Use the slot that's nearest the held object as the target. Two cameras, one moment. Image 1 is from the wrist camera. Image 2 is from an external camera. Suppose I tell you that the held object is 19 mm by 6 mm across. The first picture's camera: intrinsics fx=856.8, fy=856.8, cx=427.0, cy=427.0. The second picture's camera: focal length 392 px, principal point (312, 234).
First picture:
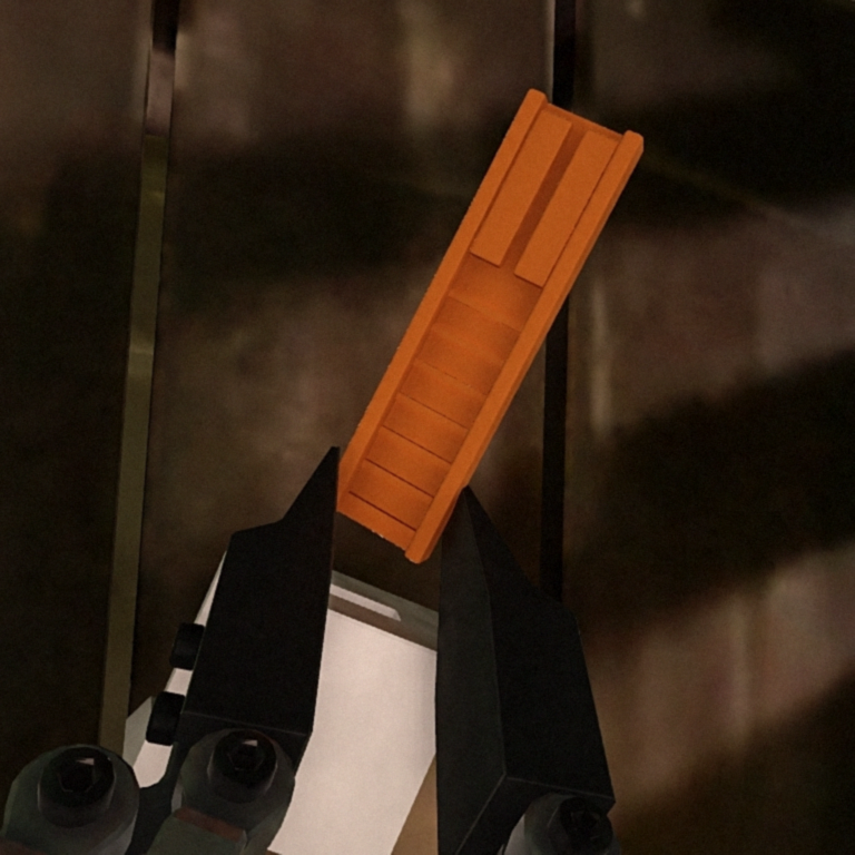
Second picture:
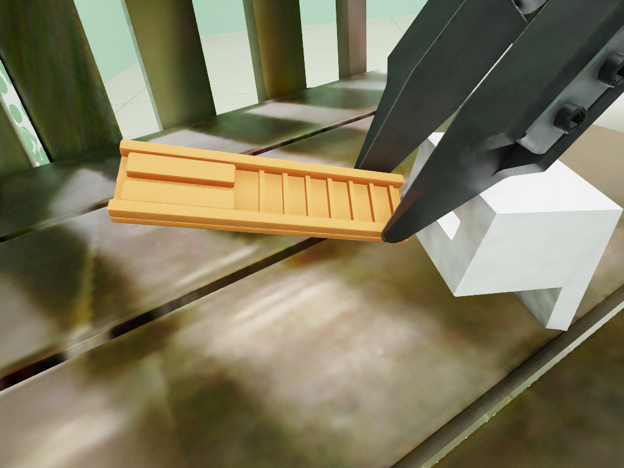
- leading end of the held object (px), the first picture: (372, 533)
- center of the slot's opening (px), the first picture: (343, 593)
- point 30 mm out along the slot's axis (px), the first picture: (419, 421)
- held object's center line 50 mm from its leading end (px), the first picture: (519, 249)
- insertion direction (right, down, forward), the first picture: [-0.41, 0.91, 0.00]
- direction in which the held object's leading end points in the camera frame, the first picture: [-0.46, 0.88, 0.11]
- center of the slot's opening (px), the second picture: (439, 209)
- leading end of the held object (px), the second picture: (404, 208)
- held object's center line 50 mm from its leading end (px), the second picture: (217, 189)
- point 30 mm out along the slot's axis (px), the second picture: (337, 212)
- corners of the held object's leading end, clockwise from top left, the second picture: (403, 174), (416, 234), (404, 244), (393, 185)
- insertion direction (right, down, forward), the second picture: [0.97, -0.04, 0.24]
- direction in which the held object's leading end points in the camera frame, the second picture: [0.96, 0.07, 0.28]
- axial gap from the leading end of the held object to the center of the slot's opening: 10.7 mm
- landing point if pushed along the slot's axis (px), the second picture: (439, 207)
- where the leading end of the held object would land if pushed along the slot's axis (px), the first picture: (345, 594)
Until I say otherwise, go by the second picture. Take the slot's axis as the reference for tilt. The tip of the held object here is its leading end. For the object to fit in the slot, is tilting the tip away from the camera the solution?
No
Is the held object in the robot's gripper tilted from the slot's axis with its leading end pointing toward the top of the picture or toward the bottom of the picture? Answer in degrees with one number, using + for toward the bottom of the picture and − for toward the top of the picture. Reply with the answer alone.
7
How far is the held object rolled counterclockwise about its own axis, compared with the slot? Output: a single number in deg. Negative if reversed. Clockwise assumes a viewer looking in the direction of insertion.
-23
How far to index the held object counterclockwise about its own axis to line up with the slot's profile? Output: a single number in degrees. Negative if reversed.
23
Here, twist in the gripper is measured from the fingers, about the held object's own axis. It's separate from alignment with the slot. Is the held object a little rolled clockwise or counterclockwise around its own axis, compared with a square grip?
clockwise
